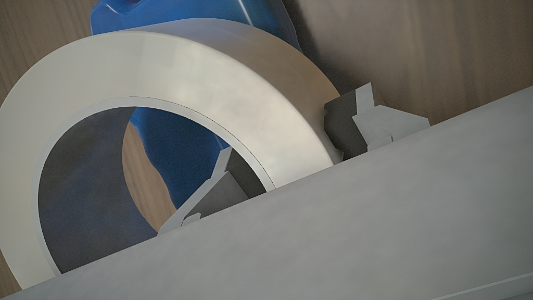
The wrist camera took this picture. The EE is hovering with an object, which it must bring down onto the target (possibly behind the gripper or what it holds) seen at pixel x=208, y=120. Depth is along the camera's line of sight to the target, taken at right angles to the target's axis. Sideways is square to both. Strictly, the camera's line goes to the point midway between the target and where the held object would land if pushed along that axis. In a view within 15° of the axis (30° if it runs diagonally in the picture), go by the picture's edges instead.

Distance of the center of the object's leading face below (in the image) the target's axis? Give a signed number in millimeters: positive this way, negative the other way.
18.2
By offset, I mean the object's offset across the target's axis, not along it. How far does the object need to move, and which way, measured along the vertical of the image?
18.2 mm toward the top
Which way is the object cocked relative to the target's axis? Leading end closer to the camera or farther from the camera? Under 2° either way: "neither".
farther
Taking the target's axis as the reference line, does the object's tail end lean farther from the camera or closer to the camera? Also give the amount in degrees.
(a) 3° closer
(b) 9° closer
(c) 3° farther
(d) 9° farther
b
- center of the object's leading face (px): (212, 173)
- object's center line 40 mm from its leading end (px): (167, 220)
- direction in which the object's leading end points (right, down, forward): [0.25, -0.32, 0.91]
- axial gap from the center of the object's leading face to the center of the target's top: 17.7 mm
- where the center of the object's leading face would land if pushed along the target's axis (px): (233, 157)
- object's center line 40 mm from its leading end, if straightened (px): (149, 223)
